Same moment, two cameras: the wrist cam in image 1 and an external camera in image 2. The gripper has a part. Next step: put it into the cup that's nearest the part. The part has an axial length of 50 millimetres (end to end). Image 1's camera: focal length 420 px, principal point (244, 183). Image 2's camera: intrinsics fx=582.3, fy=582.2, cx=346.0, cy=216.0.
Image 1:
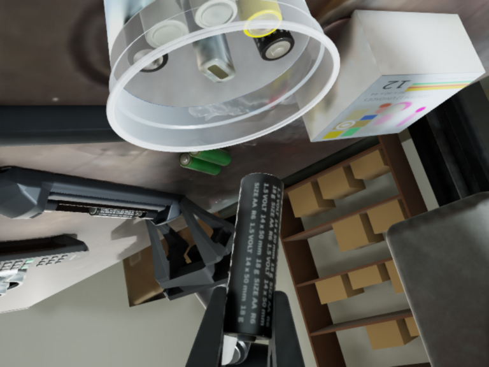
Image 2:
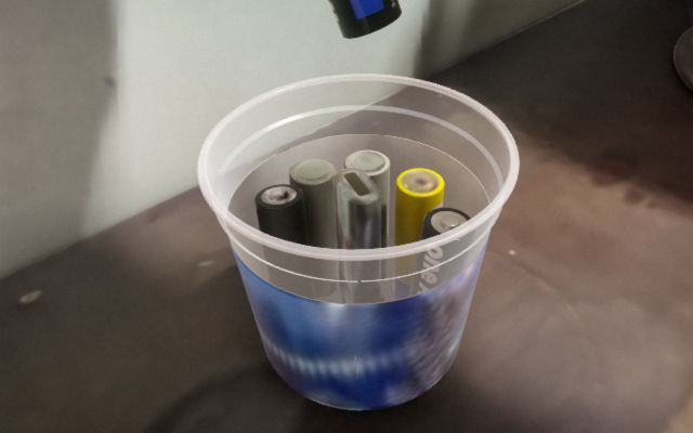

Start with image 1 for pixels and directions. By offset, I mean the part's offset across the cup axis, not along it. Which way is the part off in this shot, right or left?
It's off to the right.

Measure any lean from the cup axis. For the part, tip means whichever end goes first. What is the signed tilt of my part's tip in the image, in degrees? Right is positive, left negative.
20°

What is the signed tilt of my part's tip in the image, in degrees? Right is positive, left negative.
20°

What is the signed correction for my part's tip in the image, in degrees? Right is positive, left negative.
-20°

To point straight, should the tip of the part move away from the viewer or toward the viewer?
toward
